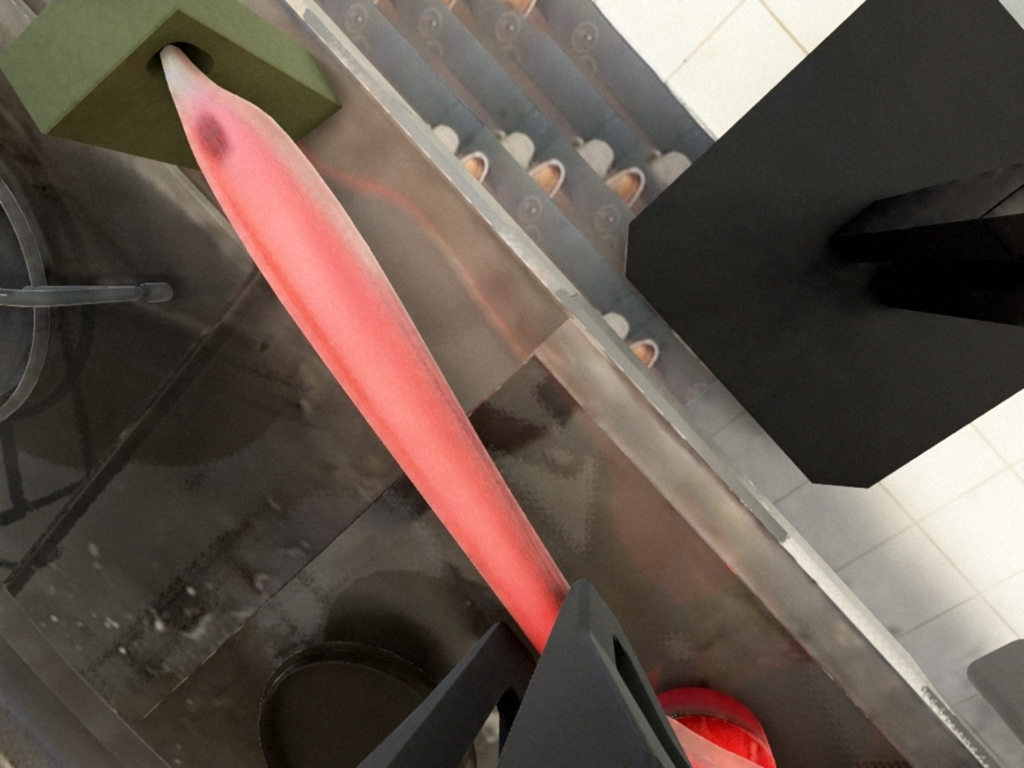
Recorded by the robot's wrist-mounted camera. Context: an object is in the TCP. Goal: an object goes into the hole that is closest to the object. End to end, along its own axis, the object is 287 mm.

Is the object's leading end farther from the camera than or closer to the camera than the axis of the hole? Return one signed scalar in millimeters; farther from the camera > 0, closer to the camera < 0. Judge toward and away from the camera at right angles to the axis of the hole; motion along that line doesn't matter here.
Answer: -6.5
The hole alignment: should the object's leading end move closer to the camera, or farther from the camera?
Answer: farther
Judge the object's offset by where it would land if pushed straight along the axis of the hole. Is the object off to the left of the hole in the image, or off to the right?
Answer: It's off to the left.
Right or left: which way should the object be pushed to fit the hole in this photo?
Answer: It should be pushed to the right.
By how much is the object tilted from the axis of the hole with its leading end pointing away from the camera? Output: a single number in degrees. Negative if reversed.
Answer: +3
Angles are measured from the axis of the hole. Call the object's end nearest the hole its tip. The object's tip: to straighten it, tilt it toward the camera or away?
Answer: Toward, by 3°.
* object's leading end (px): [170, 53]
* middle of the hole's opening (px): [181, 65]
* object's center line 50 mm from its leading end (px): [296, 241]
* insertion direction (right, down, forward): [-0.49, -0.87, -0.10]
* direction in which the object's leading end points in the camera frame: [-0.55, -0.83, -0.06]
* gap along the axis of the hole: 1.2 mm
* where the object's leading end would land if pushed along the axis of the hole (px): [167, 48]
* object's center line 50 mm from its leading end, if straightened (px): [287, 250]
